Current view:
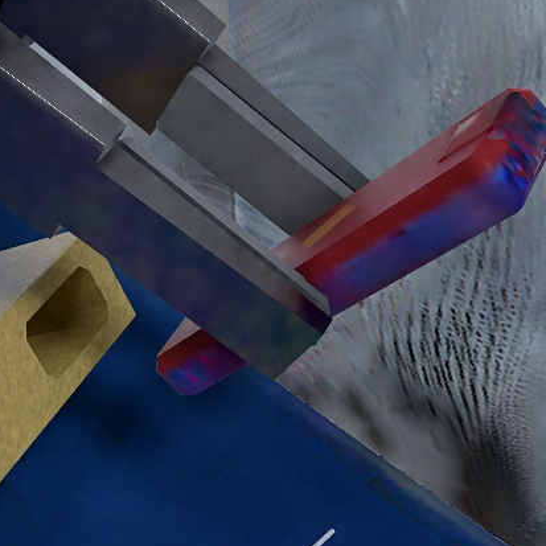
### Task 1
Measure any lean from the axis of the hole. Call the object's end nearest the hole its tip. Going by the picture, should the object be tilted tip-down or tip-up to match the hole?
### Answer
tip-up

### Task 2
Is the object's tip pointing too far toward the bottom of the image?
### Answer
Yes

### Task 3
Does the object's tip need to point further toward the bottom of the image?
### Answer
No

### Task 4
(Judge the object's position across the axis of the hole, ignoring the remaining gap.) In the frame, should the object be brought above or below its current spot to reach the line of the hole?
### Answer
Above

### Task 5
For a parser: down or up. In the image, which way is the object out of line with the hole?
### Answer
down

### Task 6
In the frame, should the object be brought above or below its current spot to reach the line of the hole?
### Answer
Above

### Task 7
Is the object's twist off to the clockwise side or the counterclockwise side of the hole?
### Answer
counterclockwise

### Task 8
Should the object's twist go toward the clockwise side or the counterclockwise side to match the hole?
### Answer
clockwise

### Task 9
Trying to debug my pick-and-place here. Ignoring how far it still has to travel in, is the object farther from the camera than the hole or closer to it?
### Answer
Farther

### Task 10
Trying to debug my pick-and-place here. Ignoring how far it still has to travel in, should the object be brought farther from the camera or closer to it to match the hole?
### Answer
Closer

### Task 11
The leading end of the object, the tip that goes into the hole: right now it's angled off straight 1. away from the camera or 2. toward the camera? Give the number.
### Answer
1

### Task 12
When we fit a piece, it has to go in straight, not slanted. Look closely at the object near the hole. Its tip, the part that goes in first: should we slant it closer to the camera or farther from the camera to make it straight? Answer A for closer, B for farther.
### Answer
A

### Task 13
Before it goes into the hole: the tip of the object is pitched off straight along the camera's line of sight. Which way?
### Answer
Away from the lens
